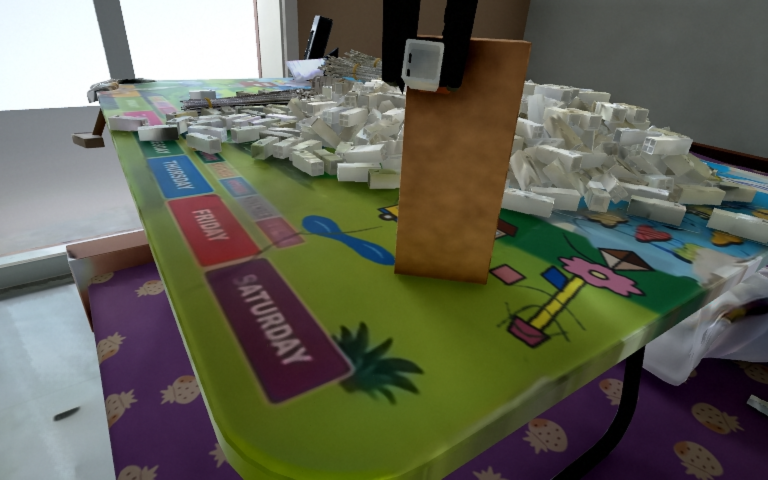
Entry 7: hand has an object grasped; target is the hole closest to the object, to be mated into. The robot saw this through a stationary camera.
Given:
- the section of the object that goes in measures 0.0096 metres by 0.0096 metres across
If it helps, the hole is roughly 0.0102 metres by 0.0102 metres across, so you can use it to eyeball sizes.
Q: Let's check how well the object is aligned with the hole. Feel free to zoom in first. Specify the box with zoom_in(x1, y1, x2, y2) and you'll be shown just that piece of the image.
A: zoom_in(380, 20, 490, 130)
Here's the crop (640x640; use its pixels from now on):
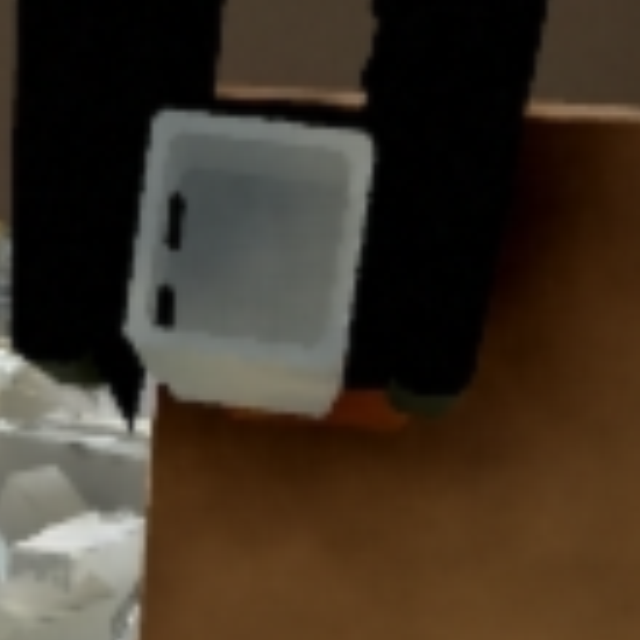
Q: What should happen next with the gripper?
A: Tilt the object's tail end 13.2 degrees toward the bottom of the picture, pivoting on its leading end. Twist it 3.1 degrees anticlockwise, as seen from its tail end. Shift the object 3.2 mm to the right. Then push it straight in.
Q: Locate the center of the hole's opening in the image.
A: [323, 325]
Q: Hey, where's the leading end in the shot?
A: [261, 321]
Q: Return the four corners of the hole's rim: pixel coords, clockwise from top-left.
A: [238, 218], [429, 230], [406, 430], [222, 417]
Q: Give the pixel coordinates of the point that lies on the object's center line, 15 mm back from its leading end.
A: [254, 278]
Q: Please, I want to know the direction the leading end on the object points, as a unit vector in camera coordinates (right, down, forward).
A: [0.12, -0.24, 0.96]
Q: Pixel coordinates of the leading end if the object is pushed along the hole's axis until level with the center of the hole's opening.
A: [265, 315]
